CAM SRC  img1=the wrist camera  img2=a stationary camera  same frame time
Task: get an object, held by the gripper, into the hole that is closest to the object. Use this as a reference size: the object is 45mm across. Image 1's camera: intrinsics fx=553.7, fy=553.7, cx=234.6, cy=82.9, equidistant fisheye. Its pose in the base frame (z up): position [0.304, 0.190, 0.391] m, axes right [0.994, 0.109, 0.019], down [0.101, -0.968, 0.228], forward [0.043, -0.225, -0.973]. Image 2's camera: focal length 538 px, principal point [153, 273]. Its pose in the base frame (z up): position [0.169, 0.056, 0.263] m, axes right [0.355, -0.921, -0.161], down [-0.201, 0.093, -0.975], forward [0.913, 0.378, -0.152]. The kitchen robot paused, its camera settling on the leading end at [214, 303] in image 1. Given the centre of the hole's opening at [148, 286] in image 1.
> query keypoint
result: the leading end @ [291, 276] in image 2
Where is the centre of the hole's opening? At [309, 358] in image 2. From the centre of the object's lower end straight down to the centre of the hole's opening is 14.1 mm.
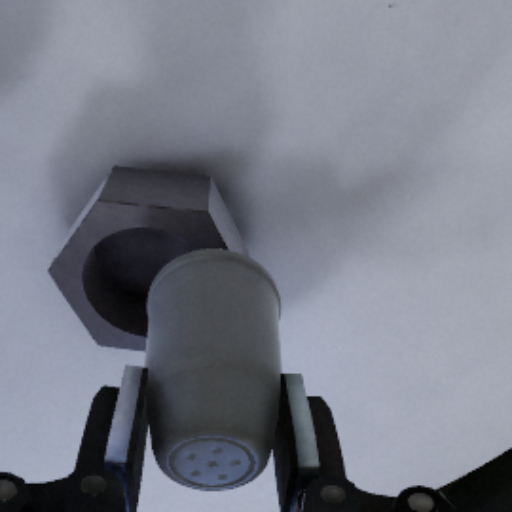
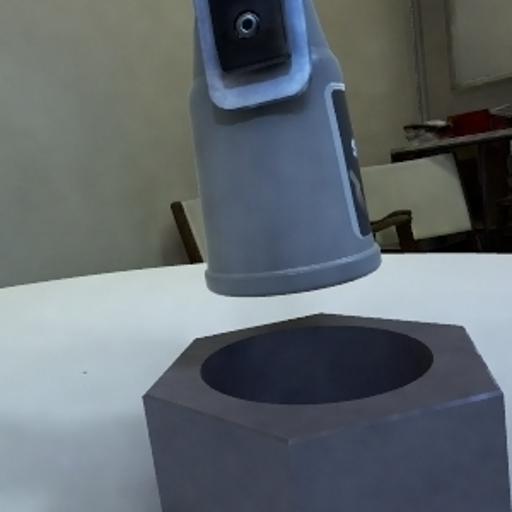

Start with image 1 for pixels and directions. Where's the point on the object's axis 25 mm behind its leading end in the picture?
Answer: [213, 348]
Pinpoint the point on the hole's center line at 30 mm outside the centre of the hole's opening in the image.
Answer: [137, 336]
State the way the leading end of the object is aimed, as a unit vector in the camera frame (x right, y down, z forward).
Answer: [-0.02, -0.20, 0.98]
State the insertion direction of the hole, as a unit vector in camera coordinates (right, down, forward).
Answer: [-0.02, -0.23, 0.97]
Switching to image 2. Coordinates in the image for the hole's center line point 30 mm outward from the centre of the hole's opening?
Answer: [293, 226]
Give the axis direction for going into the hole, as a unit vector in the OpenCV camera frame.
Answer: [0.16, 0.98, 0.15]
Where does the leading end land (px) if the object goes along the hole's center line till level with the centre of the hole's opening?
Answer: [297, 327]
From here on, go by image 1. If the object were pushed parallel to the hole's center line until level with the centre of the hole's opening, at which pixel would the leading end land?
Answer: [214, 281]
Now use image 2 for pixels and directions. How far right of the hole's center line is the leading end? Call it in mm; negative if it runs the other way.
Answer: -1.9
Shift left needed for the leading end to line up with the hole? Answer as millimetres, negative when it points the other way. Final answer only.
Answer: -1.9
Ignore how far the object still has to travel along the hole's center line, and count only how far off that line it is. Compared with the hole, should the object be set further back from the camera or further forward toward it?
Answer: Further forward
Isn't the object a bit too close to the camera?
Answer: No
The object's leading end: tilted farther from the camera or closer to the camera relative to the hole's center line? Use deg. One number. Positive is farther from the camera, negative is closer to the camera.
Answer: 0
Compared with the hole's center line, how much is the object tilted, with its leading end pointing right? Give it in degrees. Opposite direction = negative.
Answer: 2
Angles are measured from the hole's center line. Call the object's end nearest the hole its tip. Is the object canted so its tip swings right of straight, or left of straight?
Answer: Right
